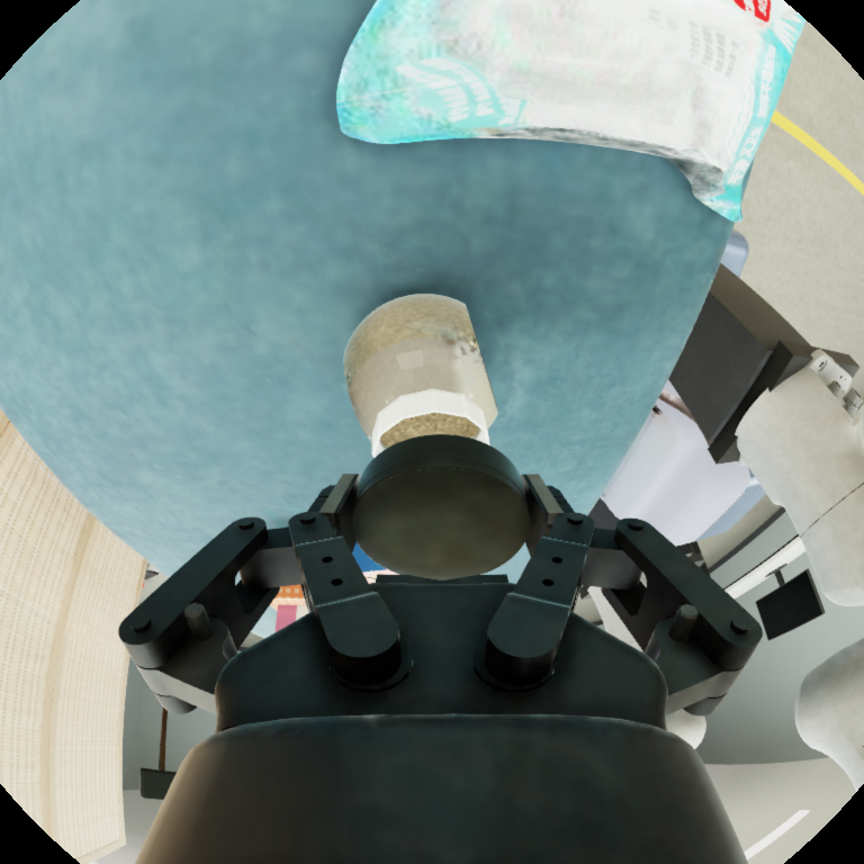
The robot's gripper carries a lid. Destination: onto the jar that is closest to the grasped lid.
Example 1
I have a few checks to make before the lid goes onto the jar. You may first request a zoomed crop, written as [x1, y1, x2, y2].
[240, 280, 550, 590]
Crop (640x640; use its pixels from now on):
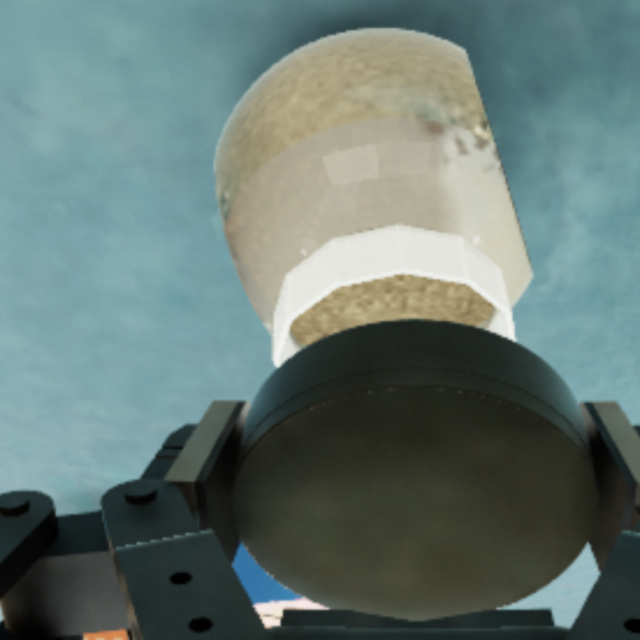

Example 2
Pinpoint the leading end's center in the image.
[414, 456]

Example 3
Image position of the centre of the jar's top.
[396, 356]

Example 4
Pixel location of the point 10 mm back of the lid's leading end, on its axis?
[414, 496]

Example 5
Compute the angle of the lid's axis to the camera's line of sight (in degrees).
46

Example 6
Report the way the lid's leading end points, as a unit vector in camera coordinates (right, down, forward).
[0.02, -0.58, 0.81]

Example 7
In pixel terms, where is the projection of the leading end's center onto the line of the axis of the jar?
[413, 501]

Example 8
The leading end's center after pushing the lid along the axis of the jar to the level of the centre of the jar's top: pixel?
[397, 305]

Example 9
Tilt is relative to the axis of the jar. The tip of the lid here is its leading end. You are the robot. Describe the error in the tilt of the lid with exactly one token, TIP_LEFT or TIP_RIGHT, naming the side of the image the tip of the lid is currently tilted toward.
TIP_RIGHT

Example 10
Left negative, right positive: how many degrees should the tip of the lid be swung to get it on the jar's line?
-5°

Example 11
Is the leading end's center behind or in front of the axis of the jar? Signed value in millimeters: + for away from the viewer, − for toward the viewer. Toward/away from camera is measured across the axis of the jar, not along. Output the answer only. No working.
-18

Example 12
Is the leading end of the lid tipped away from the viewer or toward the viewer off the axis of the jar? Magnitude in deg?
13 degrees away

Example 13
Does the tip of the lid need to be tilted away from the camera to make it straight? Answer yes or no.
no

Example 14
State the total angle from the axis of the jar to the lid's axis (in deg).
14
